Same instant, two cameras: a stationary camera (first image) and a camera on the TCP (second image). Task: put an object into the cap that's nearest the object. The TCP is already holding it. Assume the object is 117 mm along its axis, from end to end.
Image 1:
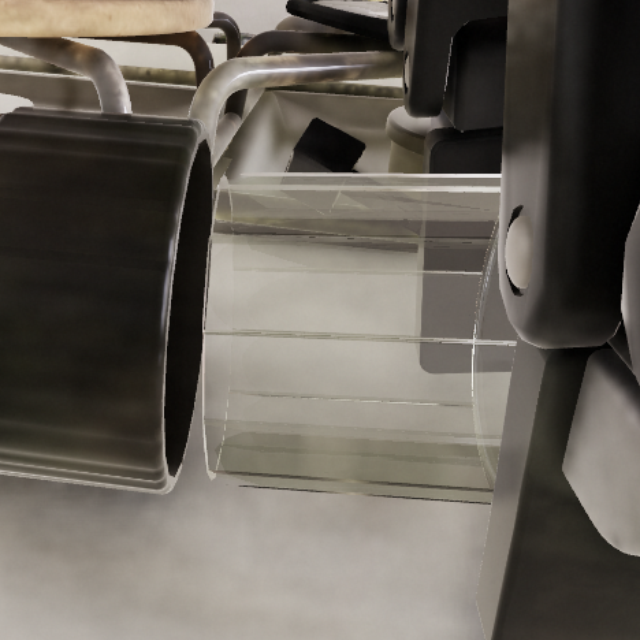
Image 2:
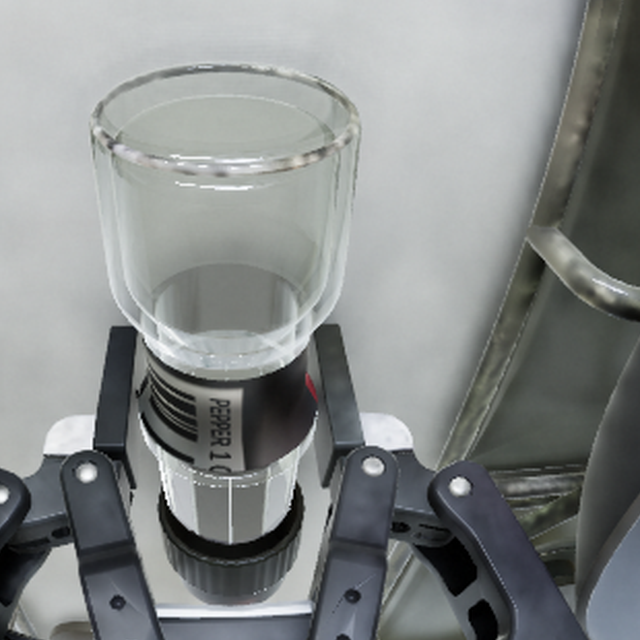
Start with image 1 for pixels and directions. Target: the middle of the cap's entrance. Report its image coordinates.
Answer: x=191, y=311
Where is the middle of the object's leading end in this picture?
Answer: x=219, y=329
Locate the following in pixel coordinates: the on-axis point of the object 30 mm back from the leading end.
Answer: x=478, y=340
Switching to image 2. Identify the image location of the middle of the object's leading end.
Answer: x=229, y=489
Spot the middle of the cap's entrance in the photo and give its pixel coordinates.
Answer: x=231, y=502
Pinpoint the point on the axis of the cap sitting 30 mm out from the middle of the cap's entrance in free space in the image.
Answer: x=230, y=437
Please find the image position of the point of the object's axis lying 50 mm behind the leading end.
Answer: x=228, y=375
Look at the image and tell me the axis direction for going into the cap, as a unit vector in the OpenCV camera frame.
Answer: [-0.01, 0.85, 0.53]
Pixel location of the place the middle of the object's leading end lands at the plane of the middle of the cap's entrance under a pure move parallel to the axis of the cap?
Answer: x=229, y=496
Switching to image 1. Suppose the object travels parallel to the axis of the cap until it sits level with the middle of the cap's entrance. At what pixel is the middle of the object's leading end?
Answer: x=191, y=327
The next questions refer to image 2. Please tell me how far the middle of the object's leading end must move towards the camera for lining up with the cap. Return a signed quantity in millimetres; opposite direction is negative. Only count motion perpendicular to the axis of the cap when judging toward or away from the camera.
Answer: 2.3
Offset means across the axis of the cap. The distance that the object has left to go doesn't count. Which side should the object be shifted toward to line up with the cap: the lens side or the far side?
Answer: the lens side
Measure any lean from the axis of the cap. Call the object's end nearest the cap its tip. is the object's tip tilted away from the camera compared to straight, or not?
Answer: yes
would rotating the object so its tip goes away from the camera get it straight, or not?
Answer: no
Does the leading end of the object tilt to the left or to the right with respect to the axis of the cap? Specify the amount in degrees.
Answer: 0 deg
